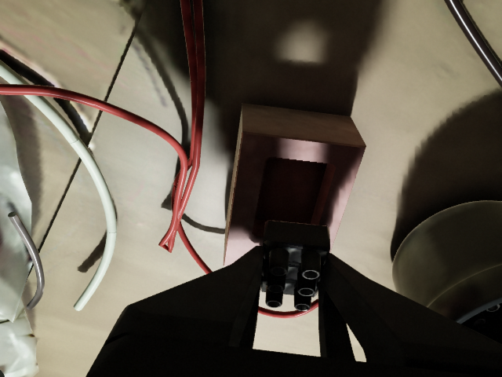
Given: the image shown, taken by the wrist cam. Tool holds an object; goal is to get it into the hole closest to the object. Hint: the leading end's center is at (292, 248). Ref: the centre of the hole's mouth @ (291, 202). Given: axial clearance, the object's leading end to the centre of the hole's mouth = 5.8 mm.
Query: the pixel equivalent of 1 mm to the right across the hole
2.9
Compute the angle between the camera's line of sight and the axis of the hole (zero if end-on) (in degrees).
37
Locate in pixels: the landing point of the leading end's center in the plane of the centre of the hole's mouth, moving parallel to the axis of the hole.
(291, 237)
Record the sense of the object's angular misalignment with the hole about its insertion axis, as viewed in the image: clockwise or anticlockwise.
anticlockwise
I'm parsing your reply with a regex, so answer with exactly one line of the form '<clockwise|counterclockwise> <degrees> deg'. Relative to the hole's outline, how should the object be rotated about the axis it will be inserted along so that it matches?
clockwise 6 deg
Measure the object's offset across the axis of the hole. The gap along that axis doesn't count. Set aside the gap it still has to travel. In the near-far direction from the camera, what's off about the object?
It's too far from the camera.
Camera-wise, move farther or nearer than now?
Nearer
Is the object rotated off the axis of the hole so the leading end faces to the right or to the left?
right
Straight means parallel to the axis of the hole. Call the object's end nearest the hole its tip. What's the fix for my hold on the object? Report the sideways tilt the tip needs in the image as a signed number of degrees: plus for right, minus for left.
-9°
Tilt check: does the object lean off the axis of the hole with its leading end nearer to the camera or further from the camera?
nearer
